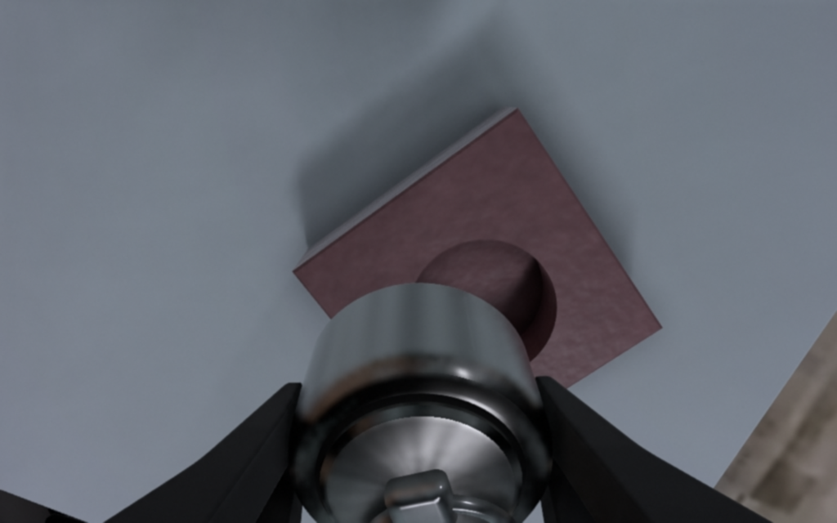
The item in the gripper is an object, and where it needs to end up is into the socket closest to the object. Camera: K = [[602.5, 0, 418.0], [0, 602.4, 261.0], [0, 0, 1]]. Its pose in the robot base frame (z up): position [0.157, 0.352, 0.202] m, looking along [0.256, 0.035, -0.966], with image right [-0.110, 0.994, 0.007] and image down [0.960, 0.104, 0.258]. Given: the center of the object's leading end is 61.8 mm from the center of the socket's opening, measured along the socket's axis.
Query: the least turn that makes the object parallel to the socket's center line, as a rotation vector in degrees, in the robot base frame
[1, -9, 0]
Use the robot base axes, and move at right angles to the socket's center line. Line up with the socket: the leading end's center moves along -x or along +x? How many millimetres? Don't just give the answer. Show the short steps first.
Move right ≈ 18.2 mm, along [-0.29, 0.96, 0.00]
Move to the far side ≈ 11.2 mm, along [0.96, 0.29, 0.00]
x: 18.2 × -0.29 + 11.2 × 0.96 = 5.5 mm
Final answer: +x, 5.5 mm
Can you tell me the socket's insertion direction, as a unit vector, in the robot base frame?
[0.00, 0.00, -1.00]
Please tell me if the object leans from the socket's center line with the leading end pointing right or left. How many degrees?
right, 1 deg
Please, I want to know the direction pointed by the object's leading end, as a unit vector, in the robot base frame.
[-0.16, -0.02, -0.99]
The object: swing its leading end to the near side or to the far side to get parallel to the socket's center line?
far side
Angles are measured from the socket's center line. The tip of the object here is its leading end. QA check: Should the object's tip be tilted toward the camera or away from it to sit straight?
The tip should be tilted 9° away from the camera.
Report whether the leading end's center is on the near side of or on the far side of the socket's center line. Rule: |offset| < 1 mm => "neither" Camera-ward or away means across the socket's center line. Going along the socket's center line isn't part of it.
near side
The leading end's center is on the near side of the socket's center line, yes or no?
yes
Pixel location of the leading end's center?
(418, 379)
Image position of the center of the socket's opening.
(482, 311)
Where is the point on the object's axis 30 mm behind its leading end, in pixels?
(421, 493)
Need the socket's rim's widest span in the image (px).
149 px
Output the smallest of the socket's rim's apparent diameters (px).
139 px
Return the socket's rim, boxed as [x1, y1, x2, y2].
[409, 239, 556, 379]
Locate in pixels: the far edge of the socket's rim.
(494, 378)
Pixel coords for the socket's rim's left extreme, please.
(409, 324)
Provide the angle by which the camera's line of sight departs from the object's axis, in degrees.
36 deg
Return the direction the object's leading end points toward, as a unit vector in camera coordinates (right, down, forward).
[-0.01, -0.41, 0.91]
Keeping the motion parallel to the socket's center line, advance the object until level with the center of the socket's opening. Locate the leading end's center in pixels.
(417, 287)
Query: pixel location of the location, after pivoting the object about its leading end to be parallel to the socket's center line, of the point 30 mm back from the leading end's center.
(420, 467)
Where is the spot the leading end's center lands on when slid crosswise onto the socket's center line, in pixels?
(516, 413)
